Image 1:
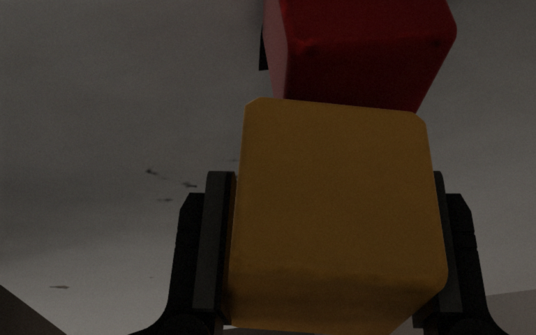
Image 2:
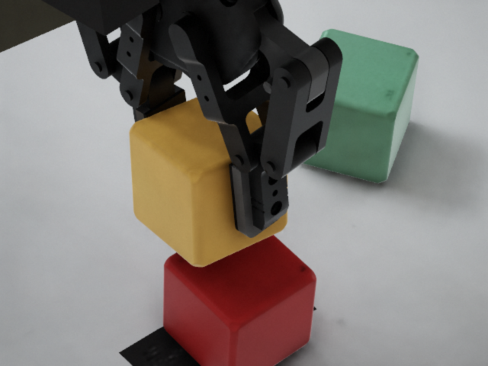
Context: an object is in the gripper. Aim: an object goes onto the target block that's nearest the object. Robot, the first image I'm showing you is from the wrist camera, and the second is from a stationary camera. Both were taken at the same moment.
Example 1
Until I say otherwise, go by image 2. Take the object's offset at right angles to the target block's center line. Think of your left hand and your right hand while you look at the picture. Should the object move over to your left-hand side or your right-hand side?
It should move over to the right-hand side.

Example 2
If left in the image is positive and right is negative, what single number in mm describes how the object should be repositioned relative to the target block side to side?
-14 mm

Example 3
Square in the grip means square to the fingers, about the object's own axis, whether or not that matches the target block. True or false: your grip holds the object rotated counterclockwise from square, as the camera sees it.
False

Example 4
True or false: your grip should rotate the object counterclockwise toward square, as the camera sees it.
True

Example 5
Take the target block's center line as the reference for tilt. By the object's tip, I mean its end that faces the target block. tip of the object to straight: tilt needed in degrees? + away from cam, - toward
+12°

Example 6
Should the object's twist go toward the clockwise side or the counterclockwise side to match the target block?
counterclockwise

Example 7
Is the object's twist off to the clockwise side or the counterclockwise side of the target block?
clockwise

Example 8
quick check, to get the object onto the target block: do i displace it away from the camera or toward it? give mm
toward the camera, 9 mm

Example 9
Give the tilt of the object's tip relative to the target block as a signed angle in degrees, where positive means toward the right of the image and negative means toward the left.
+3°
